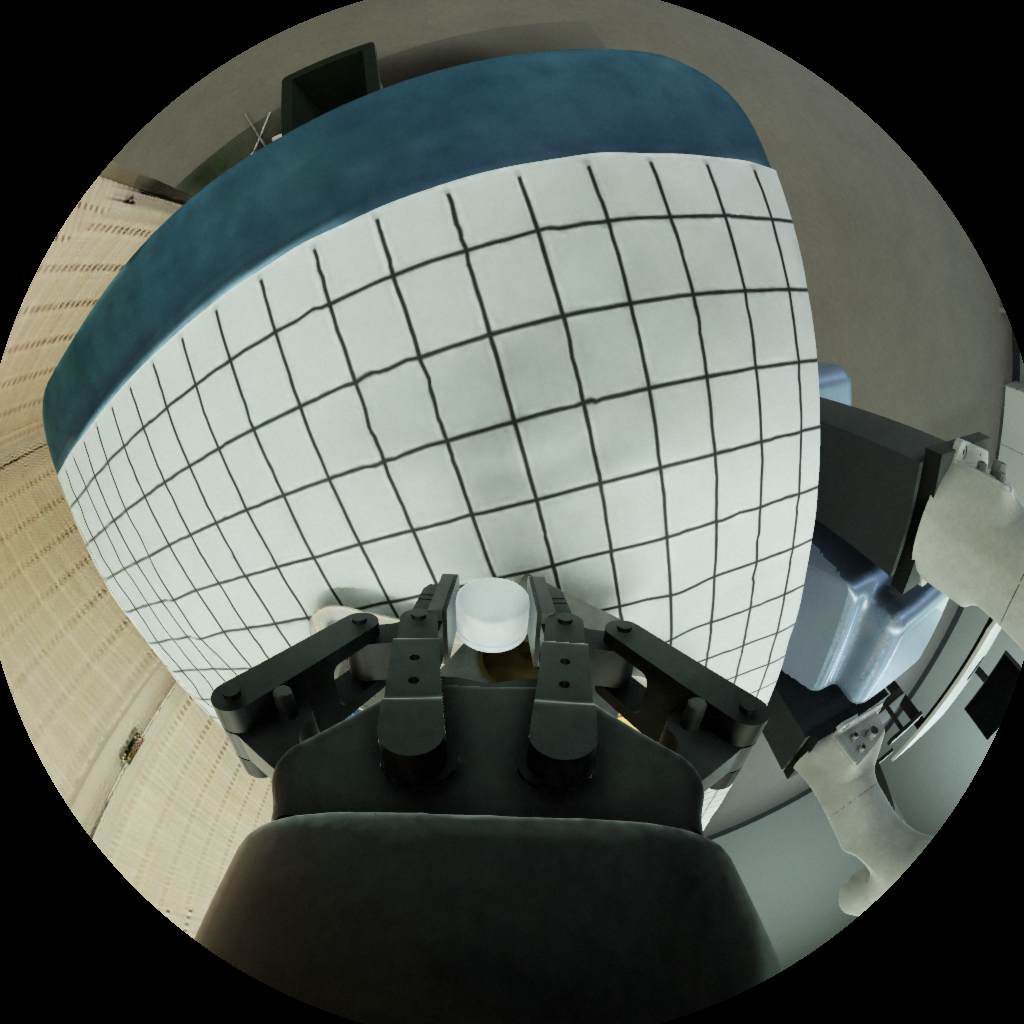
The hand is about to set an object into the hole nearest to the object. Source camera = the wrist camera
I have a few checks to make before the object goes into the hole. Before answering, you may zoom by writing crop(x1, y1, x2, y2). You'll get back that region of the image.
crop(410, 540, 620, 750)
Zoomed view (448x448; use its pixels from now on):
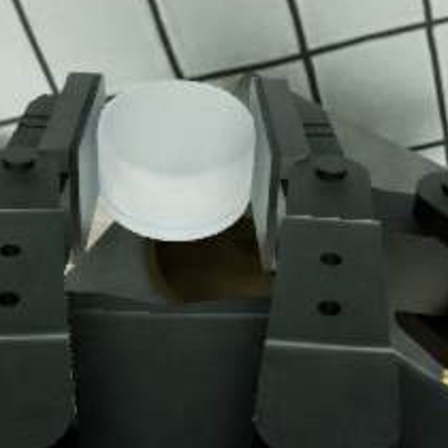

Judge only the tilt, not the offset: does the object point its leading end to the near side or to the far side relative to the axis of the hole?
Far side

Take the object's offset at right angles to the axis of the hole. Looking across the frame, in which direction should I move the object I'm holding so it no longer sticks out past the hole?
To the right.

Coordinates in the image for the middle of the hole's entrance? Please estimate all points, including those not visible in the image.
[230, 263]

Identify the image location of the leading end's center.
[175, 186]

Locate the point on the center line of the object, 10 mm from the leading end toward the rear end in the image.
[175, 149]

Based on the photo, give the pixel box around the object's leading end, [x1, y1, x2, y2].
[99, 138, 250, 241]

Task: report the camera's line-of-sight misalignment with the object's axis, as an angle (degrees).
47 deg

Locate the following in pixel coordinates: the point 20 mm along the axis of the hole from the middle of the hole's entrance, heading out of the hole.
[261, 199]

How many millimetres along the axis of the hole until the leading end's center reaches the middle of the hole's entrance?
15.0 mm

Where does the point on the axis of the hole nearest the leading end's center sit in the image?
[253, 216]
